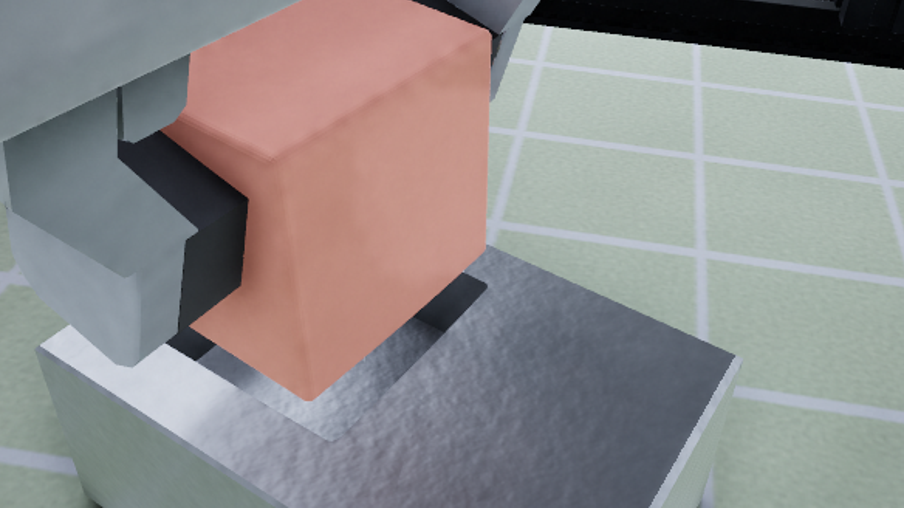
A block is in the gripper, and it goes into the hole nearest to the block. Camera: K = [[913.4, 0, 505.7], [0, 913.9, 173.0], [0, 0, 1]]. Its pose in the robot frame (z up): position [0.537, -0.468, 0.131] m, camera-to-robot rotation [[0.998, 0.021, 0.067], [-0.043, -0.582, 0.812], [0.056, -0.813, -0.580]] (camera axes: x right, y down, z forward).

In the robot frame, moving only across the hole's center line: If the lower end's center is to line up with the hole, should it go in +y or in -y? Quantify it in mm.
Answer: +y, 9.8 mm
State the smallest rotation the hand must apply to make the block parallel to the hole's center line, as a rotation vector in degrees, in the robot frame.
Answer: [-1, -1, 0]
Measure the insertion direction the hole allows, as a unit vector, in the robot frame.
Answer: [0.00, 0.00, -1.00]
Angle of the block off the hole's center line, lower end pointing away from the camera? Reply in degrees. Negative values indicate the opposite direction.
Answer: 1
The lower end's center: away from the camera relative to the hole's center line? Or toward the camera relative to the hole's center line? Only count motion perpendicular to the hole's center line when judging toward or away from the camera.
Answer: Toward
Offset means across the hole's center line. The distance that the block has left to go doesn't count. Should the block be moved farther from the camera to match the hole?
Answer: Yes
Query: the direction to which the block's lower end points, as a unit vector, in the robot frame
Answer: [-0.01, 0.02, -1.00]
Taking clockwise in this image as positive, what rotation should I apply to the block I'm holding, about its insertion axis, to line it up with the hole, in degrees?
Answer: -2°
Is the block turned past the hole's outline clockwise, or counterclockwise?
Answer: clockwise
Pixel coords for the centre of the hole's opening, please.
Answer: [319, 304]
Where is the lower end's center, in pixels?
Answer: [303, 261]
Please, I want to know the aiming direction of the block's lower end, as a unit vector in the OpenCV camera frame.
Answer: [-0.07, 0.80, 0.60]
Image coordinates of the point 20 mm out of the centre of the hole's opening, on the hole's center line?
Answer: [310, 198]
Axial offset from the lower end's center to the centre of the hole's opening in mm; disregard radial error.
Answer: 17.1 mm
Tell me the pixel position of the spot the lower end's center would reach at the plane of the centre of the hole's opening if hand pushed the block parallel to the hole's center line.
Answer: [311, 352]
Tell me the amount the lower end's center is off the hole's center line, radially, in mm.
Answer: 9.8 mm
